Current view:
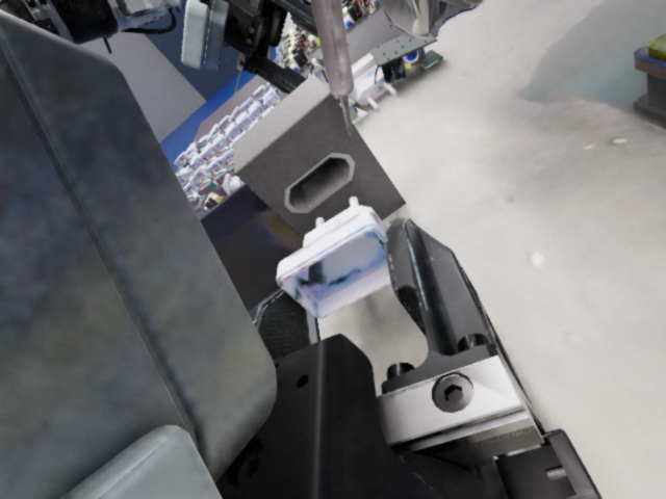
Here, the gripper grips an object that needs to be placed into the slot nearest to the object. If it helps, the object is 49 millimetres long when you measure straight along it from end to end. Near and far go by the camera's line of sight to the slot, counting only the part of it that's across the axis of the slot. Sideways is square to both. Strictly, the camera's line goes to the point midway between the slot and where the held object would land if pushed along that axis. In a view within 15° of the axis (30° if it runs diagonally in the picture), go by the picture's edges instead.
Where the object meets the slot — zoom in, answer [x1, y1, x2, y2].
[220, 130, 420, 330]
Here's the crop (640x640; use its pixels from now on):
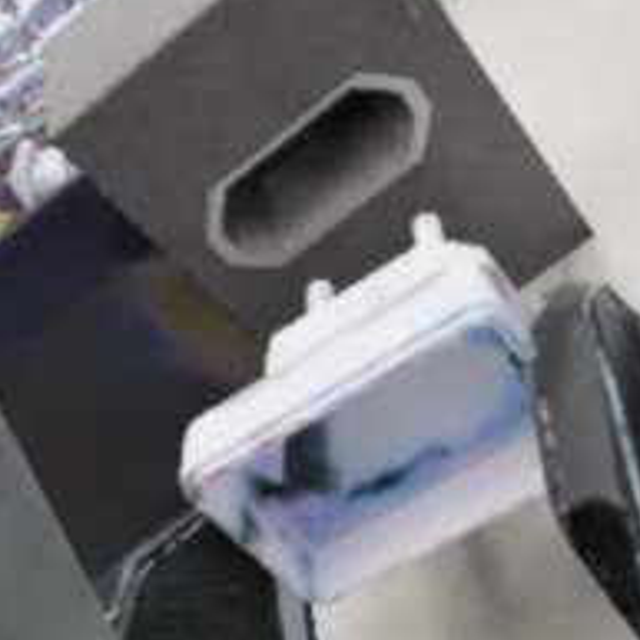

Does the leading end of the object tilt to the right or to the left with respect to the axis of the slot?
Right

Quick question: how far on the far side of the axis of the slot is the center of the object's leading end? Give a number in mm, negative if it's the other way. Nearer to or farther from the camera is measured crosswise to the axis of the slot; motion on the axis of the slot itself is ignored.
3

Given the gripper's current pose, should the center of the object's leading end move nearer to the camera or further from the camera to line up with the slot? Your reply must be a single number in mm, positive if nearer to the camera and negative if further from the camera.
3

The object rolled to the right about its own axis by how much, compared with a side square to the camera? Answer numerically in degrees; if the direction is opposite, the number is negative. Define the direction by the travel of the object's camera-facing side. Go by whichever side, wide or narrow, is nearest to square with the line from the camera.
-30

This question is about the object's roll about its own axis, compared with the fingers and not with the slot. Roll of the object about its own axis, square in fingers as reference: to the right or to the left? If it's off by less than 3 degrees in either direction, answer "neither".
neither

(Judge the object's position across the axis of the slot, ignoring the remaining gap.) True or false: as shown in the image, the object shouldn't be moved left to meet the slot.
False

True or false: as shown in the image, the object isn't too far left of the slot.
True
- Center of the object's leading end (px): (371, 252)
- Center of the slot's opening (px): (317, 174)
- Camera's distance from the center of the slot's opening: 18.3 cm
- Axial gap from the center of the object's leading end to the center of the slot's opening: 24 mm
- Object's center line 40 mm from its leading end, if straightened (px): (448, 416)
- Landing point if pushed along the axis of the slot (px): (339, 182)
